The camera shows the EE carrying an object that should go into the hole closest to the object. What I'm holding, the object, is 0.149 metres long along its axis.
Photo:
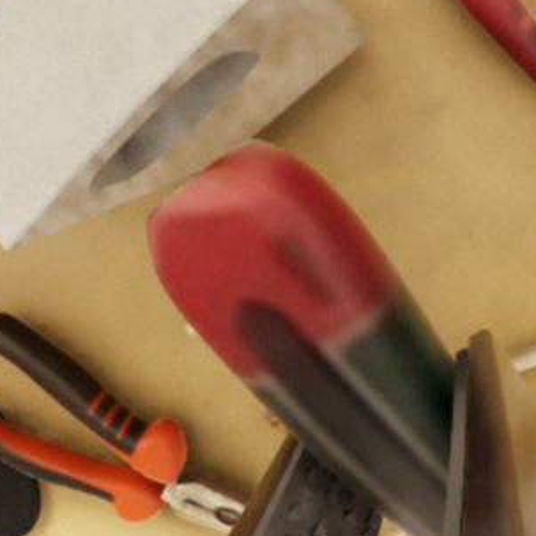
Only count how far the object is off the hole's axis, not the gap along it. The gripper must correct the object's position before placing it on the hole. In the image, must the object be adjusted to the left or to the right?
To the right
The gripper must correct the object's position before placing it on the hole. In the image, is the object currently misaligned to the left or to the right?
To the left
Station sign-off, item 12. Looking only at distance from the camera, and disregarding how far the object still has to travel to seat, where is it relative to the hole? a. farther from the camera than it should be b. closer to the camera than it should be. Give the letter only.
b
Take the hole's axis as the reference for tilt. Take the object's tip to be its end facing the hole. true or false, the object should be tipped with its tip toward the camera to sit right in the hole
false
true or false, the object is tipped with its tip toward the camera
true
